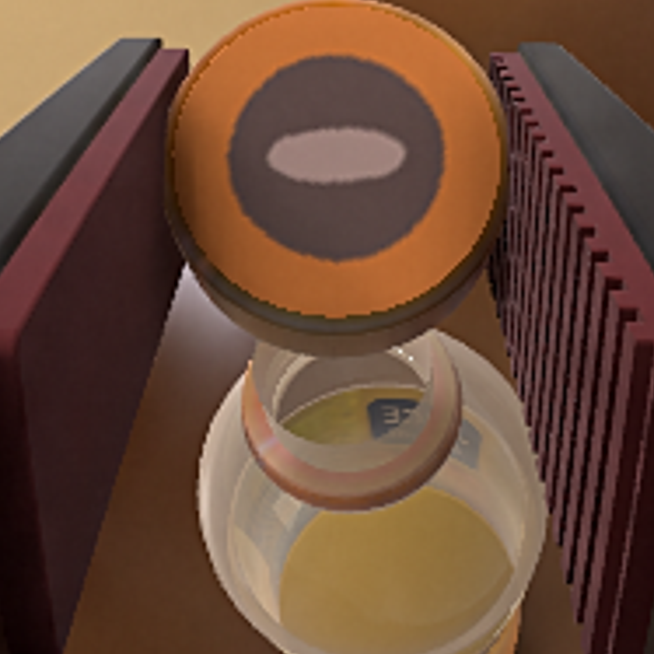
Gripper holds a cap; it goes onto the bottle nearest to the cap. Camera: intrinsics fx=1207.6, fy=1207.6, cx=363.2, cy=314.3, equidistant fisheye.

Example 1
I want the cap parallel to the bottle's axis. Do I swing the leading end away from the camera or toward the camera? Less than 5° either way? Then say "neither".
Toward
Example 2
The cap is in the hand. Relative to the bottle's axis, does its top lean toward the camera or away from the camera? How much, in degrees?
Toward, 16.7°
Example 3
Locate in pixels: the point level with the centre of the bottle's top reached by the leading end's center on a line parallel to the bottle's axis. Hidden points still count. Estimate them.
[380, 434]
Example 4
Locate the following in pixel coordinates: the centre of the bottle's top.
[348, 390]
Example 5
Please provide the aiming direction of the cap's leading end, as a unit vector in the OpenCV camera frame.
[-0.02, 0.17, 0.98]
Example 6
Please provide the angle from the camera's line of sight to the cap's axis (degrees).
15.6°
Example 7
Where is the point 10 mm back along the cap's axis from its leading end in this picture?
[336, 167]
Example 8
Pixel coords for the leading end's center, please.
[337, 196]
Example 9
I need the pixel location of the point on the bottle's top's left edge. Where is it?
[241, 412]
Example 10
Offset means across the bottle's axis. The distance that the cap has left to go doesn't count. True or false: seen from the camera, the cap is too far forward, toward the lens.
True
